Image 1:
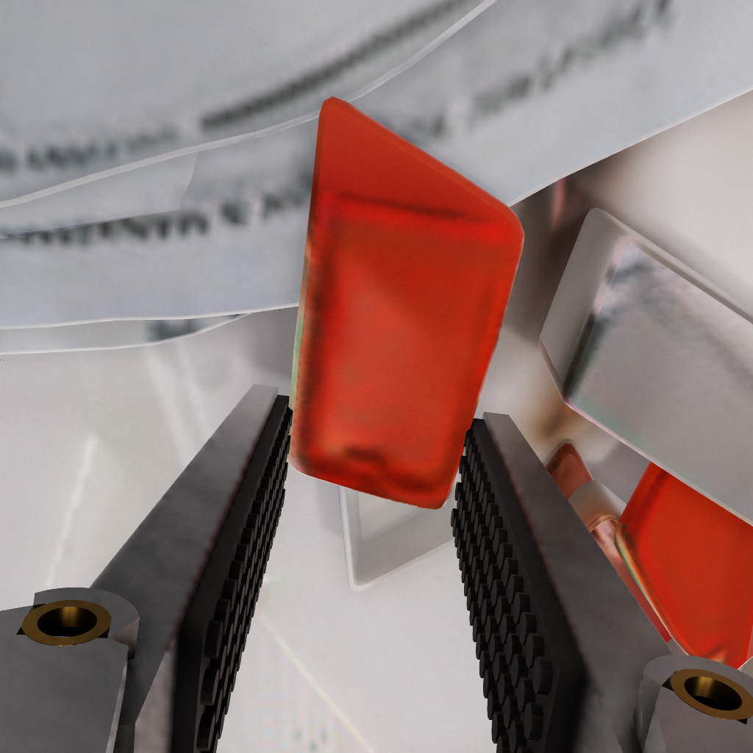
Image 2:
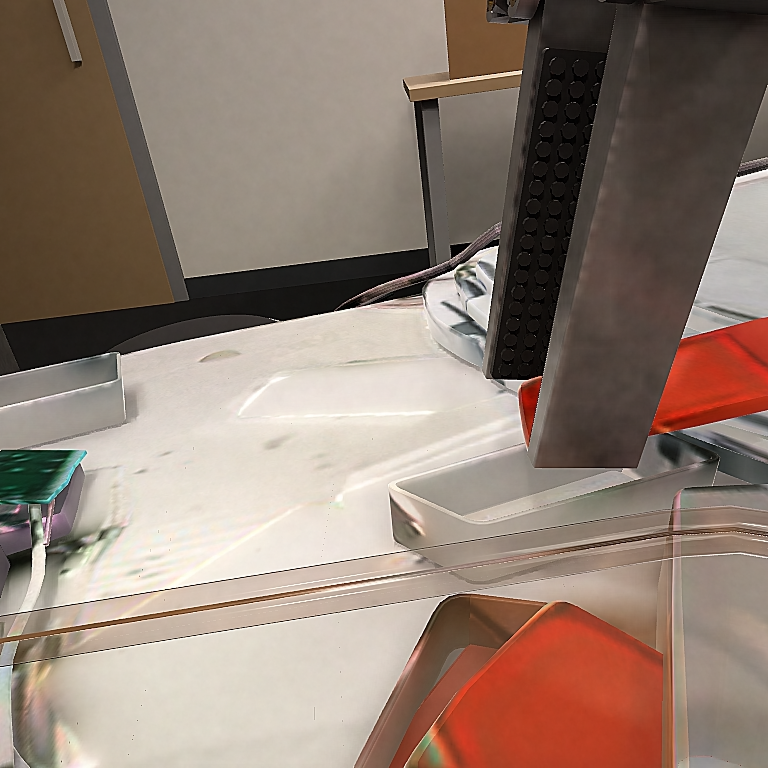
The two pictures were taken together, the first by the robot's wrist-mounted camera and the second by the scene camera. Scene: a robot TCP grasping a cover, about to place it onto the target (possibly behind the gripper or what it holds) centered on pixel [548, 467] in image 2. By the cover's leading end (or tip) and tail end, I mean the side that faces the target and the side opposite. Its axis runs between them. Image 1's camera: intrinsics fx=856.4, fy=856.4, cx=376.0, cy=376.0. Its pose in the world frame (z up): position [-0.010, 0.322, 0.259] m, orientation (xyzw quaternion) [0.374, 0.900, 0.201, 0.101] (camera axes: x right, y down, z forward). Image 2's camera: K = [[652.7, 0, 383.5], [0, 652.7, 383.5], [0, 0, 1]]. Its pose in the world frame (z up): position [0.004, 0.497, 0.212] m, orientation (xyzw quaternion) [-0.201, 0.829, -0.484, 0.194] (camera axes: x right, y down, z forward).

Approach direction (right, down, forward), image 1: [0.03, -0.44, 0.90]
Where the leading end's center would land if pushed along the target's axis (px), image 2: [657, 439]
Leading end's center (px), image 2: [661, 394]
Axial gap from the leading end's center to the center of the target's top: 12.1 mm
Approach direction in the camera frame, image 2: [0.13, 0.88, 0.46]
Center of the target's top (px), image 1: [398, 439]
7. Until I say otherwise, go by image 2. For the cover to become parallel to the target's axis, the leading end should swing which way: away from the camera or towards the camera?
Towards
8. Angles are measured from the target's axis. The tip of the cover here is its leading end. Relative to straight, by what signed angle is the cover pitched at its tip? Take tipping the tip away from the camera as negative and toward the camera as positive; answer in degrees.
-3.6°
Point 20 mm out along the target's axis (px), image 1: [396, 500]
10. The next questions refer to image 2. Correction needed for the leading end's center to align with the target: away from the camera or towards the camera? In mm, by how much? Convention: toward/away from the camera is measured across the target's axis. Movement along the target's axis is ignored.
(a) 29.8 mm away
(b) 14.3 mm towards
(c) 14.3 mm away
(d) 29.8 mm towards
b
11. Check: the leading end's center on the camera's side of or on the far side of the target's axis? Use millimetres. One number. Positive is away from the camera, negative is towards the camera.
+14.3
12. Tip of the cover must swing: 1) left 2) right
1
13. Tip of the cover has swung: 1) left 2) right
2
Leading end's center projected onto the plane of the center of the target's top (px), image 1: [397, 297]
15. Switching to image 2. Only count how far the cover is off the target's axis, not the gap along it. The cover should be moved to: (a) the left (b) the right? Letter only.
a
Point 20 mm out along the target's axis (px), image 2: [547, 390]
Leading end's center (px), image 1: [397, 324]
